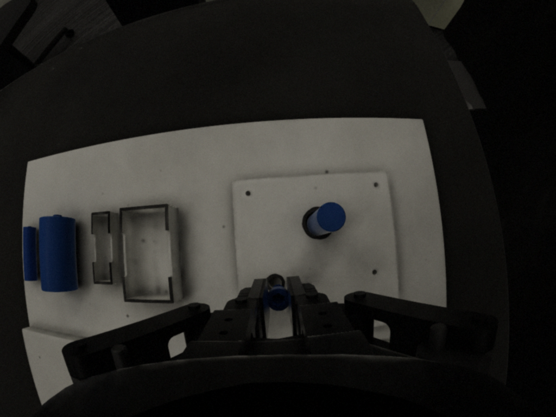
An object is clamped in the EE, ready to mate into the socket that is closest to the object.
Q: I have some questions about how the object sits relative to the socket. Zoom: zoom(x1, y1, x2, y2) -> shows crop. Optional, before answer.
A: zoom(230, 230, 330, 330)
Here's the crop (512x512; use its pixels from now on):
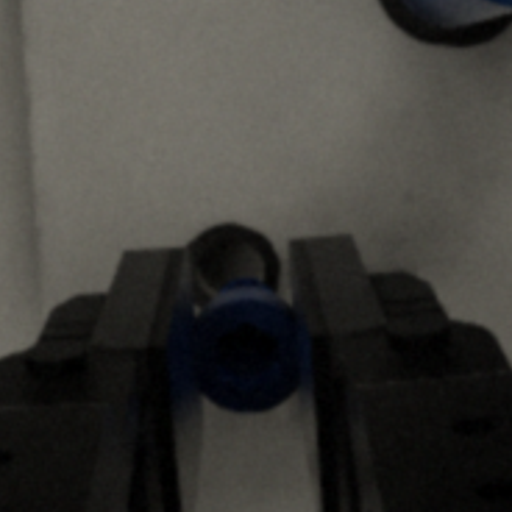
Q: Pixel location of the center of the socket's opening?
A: (230, 271)
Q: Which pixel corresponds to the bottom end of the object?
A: (246, 309)
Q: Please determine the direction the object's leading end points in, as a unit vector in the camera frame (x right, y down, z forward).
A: [0.00, 0.12, 0.99]
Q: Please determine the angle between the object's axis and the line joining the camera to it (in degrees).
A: 10°
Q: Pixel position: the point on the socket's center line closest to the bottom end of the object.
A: (230, 282)
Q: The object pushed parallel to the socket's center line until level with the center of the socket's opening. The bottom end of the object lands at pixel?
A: (246, 297)
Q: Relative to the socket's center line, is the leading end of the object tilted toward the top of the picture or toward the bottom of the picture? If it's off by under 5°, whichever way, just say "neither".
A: neither
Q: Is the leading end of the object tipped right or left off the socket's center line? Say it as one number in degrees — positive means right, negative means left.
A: 0
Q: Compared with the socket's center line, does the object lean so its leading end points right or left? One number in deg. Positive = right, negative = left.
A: 0
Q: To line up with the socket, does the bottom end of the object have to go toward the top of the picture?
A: Yes
